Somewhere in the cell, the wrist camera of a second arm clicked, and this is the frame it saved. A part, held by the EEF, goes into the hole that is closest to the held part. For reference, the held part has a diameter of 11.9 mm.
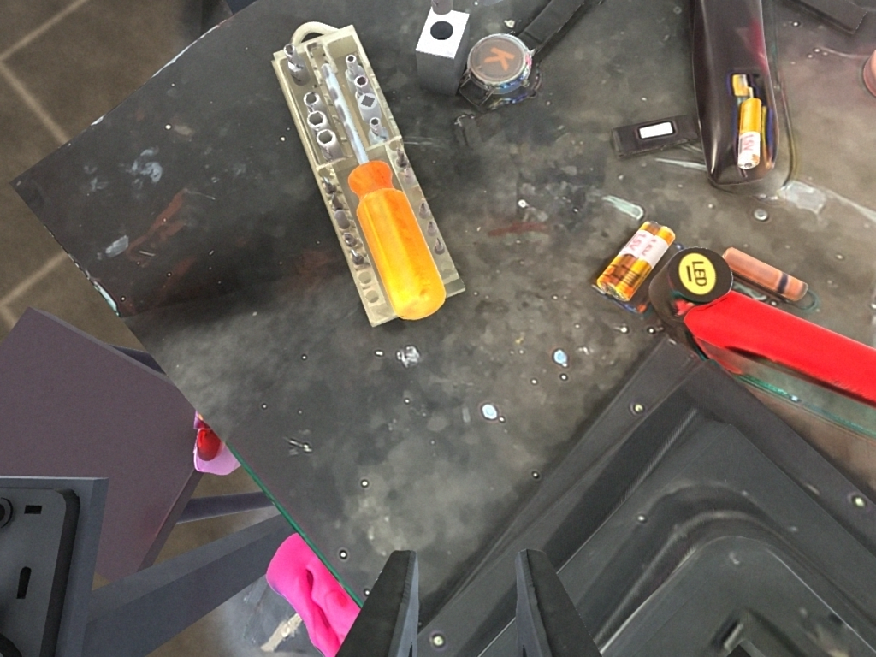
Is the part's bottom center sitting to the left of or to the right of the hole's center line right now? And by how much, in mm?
Right, 1 mm
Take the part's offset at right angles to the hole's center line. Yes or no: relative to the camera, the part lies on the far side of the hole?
No
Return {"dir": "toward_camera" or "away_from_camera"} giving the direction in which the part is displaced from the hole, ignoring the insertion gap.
{"dir": "toward_camera"}
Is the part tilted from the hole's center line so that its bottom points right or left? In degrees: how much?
Right, 3°
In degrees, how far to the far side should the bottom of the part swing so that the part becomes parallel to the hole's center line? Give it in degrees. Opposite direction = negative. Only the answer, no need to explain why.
9
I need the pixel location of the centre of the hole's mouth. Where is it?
[441, 30]
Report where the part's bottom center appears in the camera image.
[442, 8]
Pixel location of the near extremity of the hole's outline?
[442, 40]
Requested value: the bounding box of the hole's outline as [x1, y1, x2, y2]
[429, 20, 453, 40]
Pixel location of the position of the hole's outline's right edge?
[453, 29]
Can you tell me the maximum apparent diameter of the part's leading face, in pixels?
21 px
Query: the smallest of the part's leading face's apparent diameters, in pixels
14 px
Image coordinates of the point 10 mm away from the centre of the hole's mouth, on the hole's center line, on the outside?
[441, 16]
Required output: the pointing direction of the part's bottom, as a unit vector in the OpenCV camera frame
[0.10, 0.38, 0.92]
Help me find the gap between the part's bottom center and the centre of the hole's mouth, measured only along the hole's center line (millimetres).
18 mm
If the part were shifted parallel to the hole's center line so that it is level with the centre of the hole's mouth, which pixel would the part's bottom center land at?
[443, 34]
